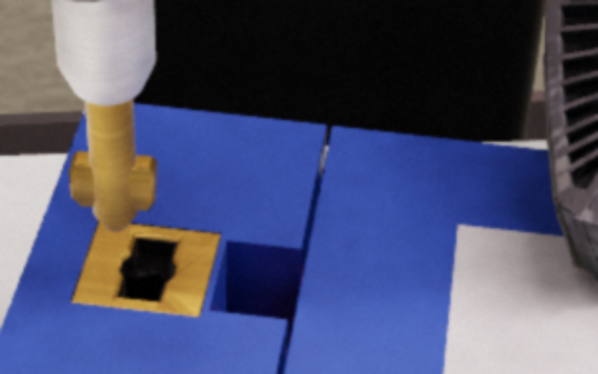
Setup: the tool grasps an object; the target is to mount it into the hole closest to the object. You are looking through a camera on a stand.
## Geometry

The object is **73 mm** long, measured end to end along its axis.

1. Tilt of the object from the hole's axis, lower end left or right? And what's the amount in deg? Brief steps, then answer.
Lower end at (116, 225)
30 mm back along its center line: (106, 51)
If it were straight, that would be at (109, 39)
The difference has a component of 3.0 px left
At about 8.24 px/mm, that's 3.0 / 8.24 = 0.4 mm
Its tail end leans asin(0.4 / 30) = 1° that way, so its lower end points right
Answer: right, 1°
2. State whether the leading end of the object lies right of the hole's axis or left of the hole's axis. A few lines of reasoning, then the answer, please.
Lower end at (116, 225), hole at (148, 266)
Gap along the axis ≈ 11.4 mm
Pushed straight in, it lands at (119, 287)
Its miss has a component of 29.2 px left
Scale that way ≈ 7.22 px/mm
Offset = 29.2 / 7.22 = 4.0 mm
Answer: left
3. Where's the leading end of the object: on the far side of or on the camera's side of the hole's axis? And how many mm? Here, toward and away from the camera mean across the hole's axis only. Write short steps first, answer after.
Lower end at (116, 225), hole at (148, 266)
Gap along the axis ≈ 11.4 mm
Pushed straight in, it lands at (119, 287)
Its miss has a component of 19.9 px towards the camera
Scale that way ≈ 4.77 px/mm
Offset = 19.9 / 4.77 = 4.2 mm
Answer: camera's side, 4.2 mm
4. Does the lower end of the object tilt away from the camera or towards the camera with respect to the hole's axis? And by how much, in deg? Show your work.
If it were straight, the object would be seen about 50° from end-on
It's seen about 45° from end-on
Its tail end leans 50 - 45 = 5° towards the camera, so its lower end points away from the camera
Answer: away, 5°
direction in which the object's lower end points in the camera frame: [-0.07, 0.70, 0.71]
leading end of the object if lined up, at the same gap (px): (146, 204)
